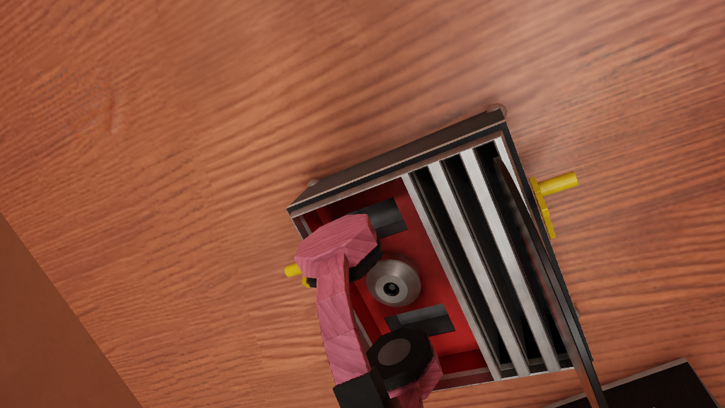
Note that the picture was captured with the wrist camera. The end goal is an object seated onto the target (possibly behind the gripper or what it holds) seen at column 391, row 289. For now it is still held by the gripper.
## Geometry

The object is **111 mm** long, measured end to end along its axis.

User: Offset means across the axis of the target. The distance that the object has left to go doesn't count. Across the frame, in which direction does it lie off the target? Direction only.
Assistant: left
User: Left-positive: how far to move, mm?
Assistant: -12 mm
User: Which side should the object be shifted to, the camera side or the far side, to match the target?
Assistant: The far side, 2 mm.
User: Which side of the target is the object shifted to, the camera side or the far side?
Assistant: The camera side, 2 mm.
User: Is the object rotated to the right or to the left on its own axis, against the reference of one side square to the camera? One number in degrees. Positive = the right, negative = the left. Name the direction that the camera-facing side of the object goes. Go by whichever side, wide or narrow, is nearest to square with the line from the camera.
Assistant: -22
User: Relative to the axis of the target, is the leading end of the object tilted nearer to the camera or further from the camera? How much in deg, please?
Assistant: further, 9°
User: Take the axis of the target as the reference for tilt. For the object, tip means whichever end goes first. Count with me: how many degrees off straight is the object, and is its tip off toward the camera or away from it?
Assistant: 9 degrees, away from the camera.
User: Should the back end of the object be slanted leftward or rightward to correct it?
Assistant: It should be slanted leftward.
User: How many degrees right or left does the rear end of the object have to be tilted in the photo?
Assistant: 13° left.
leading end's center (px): [370, 291]
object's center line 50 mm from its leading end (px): [374, 340]
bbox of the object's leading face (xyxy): [317, 213, 418, 360]
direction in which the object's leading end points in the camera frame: [-0.01, -0.31, 0.95]
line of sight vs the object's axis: 30°
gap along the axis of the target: 12 mm
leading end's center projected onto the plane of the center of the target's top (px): [374, 280]
